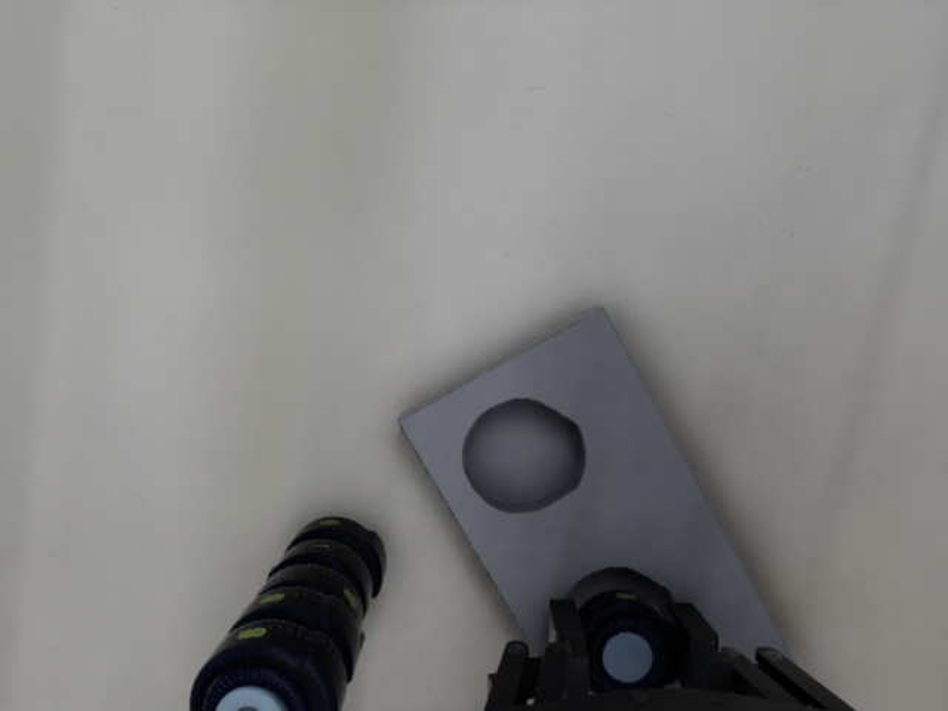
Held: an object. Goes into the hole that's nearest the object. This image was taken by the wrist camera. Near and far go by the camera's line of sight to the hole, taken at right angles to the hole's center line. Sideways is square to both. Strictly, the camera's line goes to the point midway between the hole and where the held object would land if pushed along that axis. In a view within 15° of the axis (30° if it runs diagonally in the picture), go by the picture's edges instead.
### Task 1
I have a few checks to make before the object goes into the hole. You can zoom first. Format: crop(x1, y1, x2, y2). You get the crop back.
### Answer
crop(490, 481, 720, 711)
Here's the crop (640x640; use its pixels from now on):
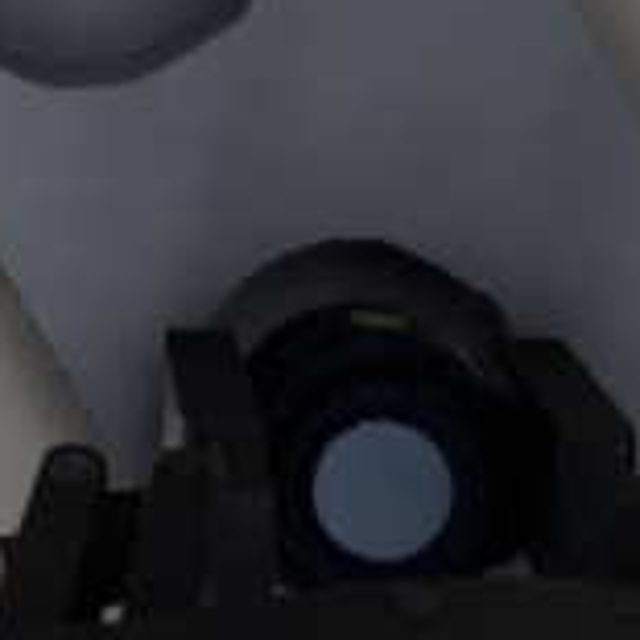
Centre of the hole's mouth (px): (356, 389)
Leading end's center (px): (365, 435)
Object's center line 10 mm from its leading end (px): (386, 480)
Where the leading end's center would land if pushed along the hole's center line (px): (358, 418)
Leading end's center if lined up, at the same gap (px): (363, 406)

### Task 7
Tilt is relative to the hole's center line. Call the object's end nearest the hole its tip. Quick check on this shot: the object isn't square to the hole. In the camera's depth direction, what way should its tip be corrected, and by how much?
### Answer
Toward the camera, 7.5°

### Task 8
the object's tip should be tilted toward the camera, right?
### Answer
yes

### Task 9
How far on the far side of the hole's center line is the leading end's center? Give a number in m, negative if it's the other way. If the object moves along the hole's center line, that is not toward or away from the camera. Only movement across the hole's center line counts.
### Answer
0.0032

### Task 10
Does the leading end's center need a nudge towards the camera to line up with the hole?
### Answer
Yes
